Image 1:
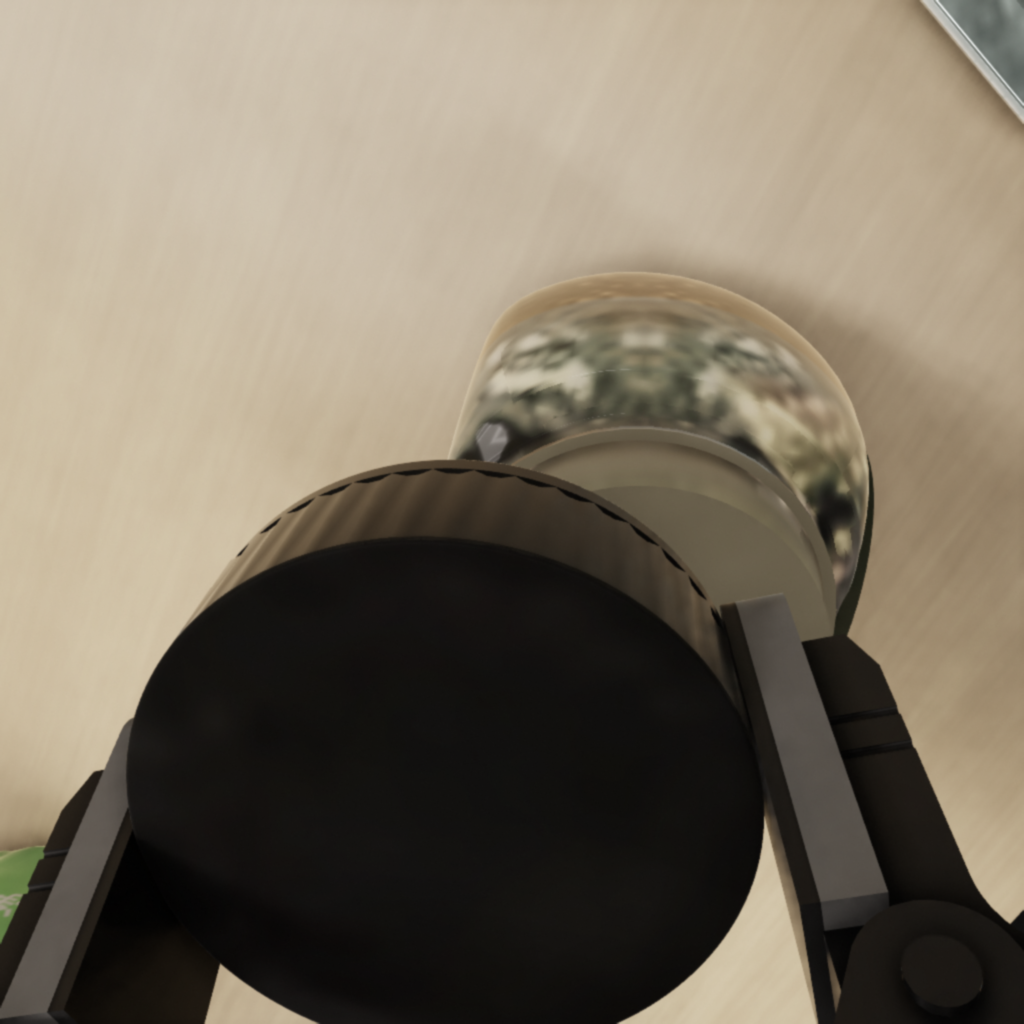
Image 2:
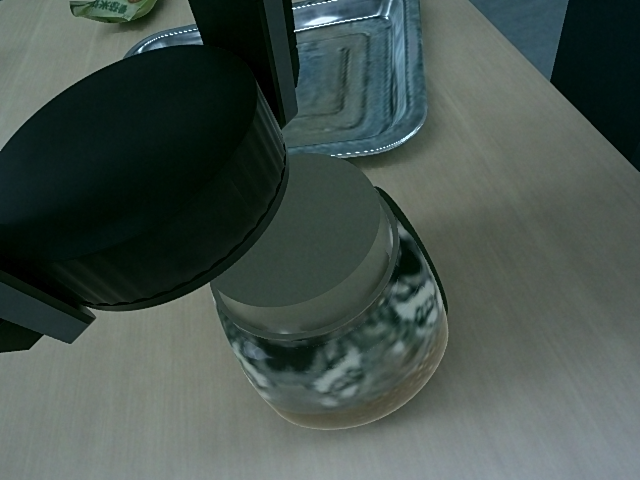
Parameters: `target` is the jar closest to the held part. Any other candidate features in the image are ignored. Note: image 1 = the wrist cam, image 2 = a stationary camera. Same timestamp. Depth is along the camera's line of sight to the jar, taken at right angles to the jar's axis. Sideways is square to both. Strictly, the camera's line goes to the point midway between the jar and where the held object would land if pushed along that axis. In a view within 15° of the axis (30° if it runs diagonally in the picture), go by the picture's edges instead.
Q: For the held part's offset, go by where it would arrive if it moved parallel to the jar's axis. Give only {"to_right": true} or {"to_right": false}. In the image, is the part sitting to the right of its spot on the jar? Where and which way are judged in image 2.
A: {"to_right": false}
